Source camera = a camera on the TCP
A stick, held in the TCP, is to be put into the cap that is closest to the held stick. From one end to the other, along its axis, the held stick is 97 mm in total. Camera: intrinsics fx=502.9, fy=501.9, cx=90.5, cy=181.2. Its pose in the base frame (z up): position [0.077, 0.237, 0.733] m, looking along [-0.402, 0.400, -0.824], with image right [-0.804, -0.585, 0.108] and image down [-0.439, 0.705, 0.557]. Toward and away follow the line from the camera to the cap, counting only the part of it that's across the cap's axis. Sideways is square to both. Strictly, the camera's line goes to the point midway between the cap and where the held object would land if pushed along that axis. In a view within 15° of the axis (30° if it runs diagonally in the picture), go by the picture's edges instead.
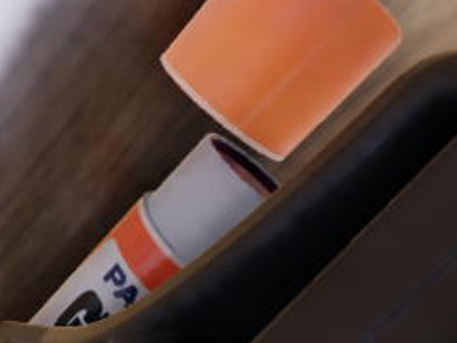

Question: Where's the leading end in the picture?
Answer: [255, 174]

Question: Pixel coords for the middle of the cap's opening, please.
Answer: [221, 107]

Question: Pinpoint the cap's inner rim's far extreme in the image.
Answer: [231, 103]

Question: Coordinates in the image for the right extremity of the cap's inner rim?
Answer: [277, 156]

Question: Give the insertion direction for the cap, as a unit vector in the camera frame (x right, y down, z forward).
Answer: [0.59, -0.70, -0.40]

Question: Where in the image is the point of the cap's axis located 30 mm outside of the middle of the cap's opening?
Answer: [116, 222]

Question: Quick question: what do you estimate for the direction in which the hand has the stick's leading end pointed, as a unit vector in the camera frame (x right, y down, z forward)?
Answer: [0.59, -0.71, -0.40]

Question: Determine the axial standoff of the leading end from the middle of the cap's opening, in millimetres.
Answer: 6.5

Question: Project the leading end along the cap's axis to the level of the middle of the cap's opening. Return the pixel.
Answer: [280, 149]

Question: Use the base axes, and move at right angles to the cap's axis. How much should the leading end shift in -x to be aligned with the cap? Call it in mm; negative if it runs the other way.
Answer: -16.0

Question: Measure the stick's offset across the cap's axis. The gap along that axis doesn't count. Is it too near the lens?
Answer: No

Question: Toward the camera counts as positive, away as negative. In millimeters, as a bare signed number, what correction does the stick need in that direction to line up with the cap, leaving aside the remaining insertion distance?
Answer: 9.5

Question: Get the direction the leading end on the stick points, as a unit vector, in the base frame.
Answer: [0.00, -1.00, 0.00]

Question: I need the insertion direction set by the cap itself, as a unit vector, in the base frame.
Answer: [0.00, -1.00, 0.00]
